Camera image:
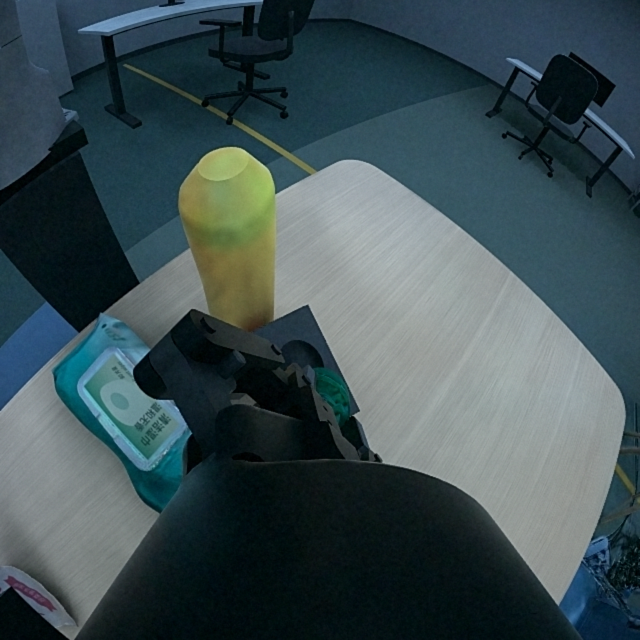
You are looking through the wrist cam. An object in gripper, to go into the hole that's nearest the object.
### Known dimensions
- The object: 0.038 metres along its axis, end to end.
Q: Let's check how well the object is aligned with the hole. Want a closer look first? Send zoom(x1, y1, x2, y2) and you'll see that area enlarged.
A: zoom(240, 320, 390, 470)
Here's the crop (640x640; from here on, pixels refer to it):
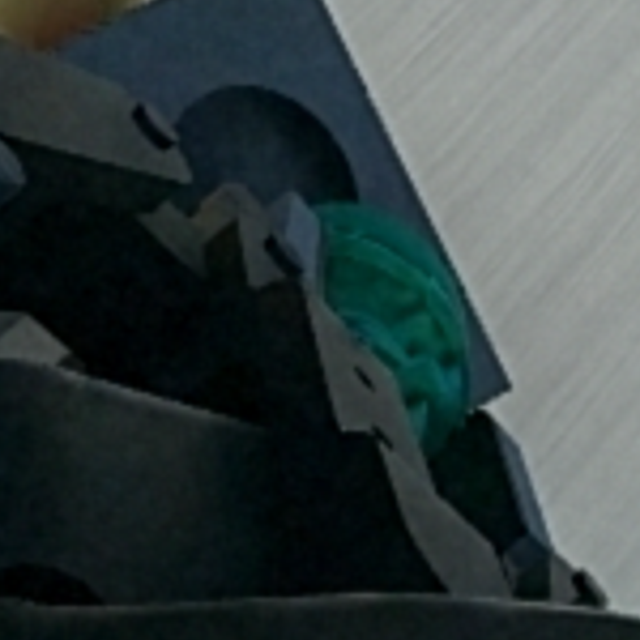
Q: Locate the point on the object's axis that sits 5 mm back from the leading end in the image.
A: [357, 329]
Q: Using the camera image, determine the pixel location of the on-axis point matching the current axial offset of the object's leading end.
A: [277, 233]
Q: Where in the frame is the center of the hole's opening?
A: [258, 197]
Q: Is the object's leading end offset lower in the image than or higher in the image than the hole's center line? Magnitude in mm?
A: 12.6 mm lower
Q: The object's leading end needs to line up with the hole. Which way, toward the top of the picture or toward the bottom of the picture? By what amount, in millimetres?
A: 12.6 mm up
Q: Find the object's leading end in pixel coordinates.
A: [358, 318]
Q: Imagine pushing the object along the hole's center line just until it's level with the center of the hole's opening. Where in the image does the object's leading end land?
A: [326, 271]
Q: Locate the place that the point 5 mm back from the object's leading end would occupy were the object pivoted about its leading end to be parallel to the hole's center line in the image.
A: [363, 326]
